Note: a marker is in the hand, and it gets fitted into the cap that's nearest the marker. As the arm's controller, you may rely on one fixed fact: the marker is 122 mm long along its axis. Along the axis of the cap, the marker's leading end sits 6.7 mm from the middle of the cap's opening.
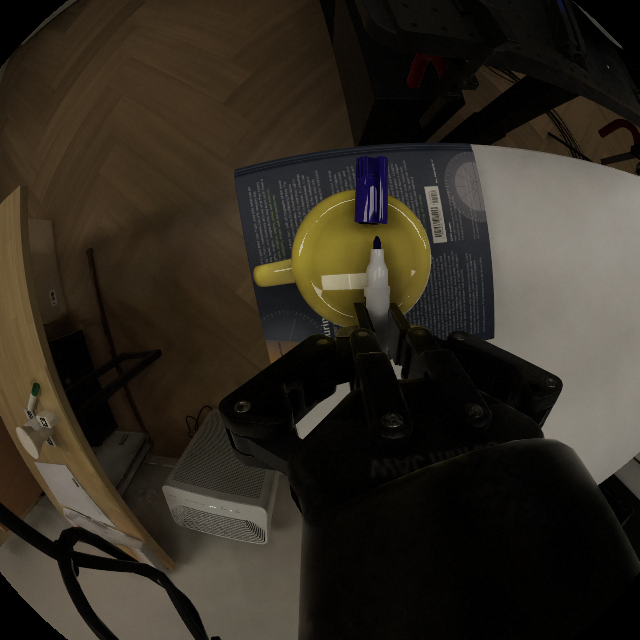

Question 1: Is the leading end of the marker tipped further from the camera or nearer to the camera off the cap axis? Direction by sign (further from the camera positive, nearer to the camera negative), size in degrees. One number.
0
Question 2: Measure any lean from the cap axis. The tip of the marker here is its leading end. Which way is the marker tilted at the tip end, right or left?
Left
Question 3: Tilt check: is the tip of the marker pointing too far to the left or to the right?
left
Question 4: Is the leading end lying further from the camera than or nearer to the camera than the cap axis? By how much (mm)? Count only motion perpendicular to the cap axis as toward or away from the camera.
Hard to tell from this view: somewhere between 17.0 mm nearer and 10.0 mm further. A closer look or another angle would help.
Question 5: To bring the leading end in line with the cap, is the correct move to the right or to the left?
Left
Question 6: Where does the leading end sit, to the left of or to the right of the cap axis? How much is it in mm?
Right, 5.2 mm
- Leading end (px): (377, 235)
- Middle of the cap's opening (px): (368, 223)
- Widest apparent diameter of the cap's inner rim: 24 px
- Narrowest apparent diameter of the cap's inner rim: 2 px
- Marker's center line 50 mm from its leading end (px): (376, 322)
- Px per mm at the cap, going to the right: 1.8
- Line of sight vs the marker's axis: 87°
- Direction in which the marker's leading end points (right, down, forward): [-0.02, -0.97, -0.25]
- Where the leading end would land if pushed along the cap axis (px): (377, 224)
